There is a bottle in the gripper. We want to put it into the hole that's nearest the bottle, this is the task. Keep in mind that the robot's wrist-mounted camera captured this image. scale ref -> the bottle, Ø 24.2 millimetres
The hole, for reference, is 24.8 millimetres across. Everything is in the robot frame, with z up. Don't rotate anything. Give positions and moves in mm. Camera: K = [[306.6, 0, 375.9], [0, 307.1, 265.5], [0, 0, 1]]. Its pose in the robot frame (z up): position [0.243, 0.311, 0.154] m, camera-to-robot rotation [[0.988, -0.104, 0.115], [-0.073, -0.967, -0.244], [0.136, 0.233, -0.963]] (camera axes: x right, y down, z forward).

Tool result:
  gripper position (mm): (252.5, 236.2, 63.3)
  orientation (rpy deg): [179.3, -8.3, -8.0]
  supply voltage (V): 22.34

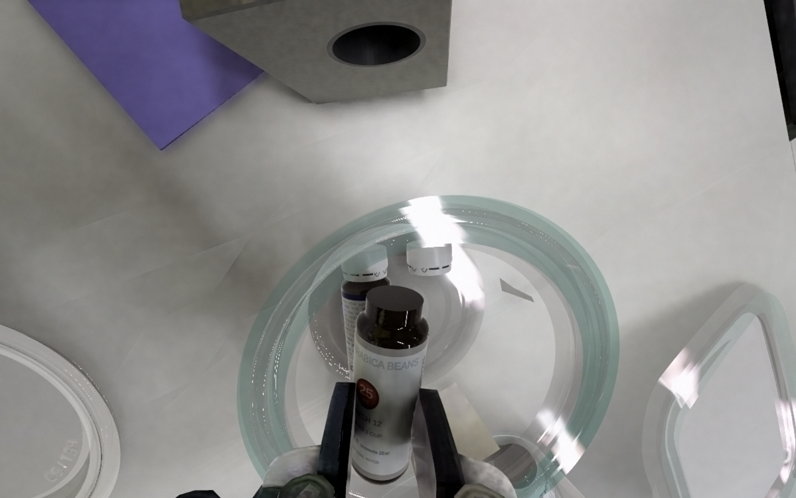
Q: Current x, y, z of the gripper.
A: (252.5, 236.2, 63.3)
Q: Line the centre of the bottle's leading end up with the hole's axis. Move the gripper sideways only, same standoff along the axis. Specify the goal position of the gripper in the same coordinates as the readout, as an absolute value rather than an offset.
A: (252.9, 236.2, 55.8)
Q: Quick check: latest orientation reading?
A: [179.3, -8.3, -8.0]
